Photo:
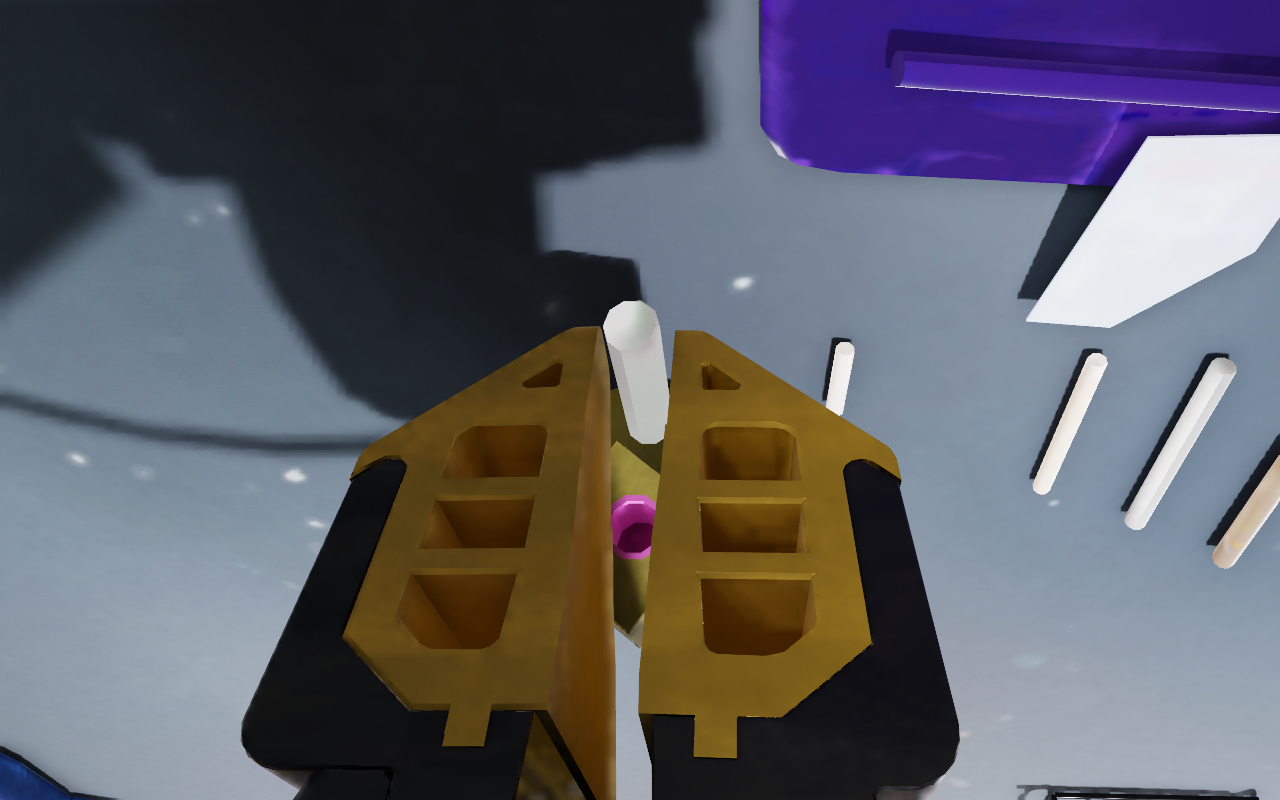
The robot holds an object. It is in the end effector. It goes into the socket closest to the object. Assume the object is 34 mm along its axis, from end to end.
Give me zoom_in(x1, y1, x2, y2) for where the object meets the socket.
zoom_in(540, 240, 870, 570)
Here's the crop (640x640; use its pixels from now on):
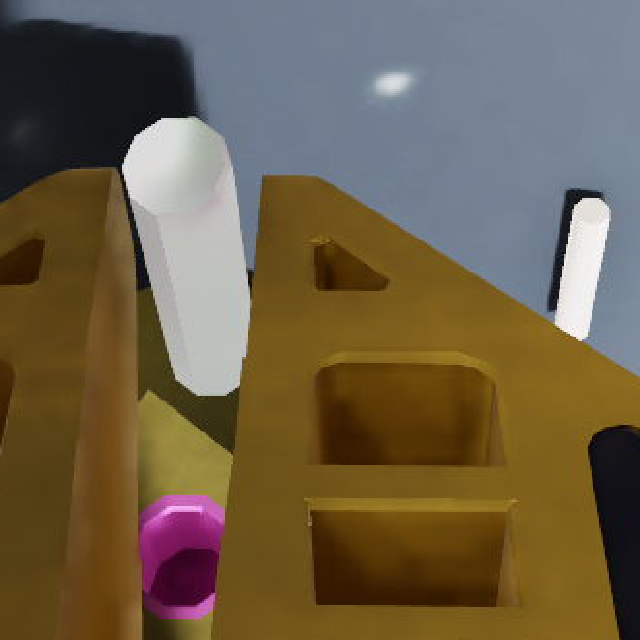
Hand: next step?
Swing the object's rear end 5° down in the image, pivoting on its leading end. Move the object 4 mm left and 11 mm down in the image. Then push it straight in.
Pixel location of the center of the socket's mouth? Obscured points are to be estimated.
[182, 556]
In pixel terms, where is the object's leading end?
[213, 355]
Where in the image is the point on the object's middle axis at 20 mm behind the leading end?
[193, 252]
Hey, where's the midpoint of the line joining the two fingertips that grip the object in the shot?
[198, 225]
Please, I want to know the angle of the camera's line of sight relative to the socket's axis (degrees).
11
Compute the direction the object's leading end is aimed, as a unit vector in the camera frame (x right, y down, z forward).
[0.08, 0.37, 0.93]
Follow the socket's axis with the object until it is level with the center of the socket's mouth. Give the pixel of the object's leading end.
[227, 437]
